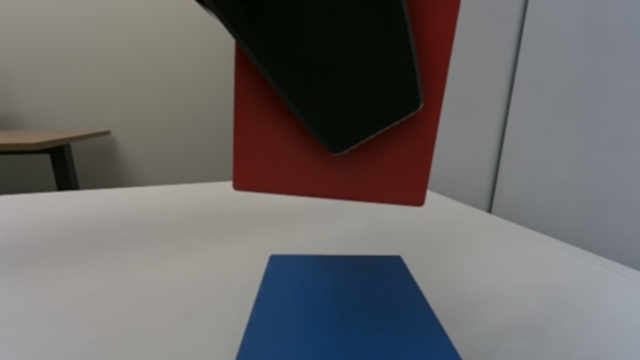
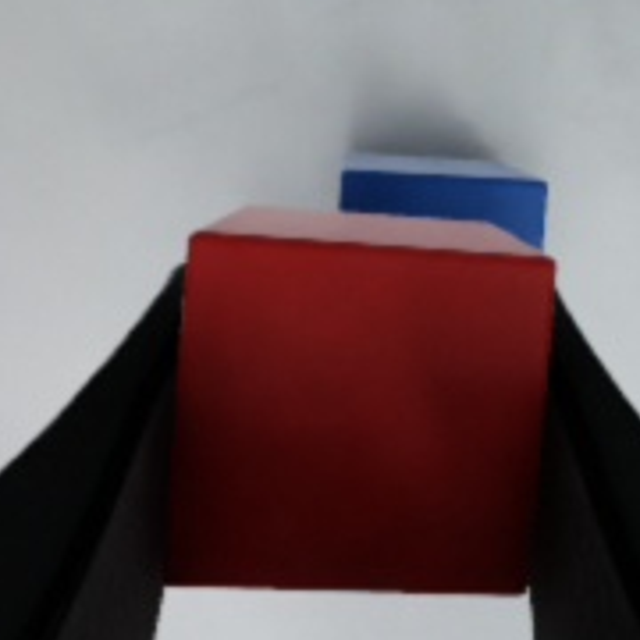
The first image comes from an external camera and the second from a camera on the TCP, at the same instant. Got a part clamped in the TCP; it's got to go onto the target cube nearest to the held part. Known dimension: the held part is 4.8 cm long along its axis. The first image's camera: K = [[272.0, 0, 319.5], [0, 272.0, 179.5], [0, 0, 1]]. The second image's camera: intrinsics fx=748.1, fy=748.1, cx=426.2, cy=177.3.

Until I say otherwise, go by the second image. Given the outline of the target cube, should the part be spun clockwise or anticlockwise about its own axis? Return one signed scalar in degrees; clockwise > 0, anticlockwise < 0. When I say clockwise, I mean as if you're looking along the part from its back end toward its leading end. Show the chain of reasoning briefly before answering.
Across its leading end, its midline runs from (234, 323) to (483, 338)
Matched to the target cube, that would run from (234, 326) to (483, 335)
So it's rolled about 1° clockwise
=> -1

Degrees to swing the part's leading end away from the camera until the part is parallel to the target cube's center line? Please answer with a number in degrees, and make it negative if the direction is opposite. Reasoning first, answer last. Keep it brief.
If it were straight, the part would be seen about 18° from end-on
It's seen about 14° from end-on
Its back end leans 18 - 14 = 4° nearer to the camera, so its leading end points further from the camera
=> -4
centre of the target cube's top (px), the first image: (341, 296)
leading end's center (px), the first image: (327, 178)
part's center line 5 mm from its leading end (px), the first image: (328, 163)
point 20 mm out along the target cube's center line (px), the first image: (344, 230)
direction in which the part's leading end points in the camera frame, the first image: [-0.09, 0.97, 0.22]
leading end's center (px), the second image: (360, 331)
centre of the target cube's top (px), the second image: (440, 278)
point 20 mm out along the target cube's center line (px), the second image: (452, 301)
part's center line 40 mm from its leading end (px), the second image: (362, 400)
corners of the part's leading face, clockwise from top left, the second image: (243, 203), (493, 222), (473, 454), (225, 442)
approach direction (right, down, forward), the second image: [-0.11, -0.11, 0.99]
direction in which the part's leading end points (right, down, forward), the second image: [-0.09, -0.04, 0.99]
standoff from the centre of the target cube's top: 29.2 mm
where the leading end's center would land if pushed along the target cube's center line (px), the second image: (358, 291)
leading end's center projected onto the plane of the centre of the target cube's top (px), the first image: (325, 260)

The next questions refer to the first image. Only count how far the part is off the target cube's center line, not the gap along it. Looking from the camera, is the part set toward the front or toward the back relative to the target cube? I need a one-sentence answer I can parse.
It is set toward the back.

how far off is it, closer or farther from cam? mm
farther, 18.5 mm
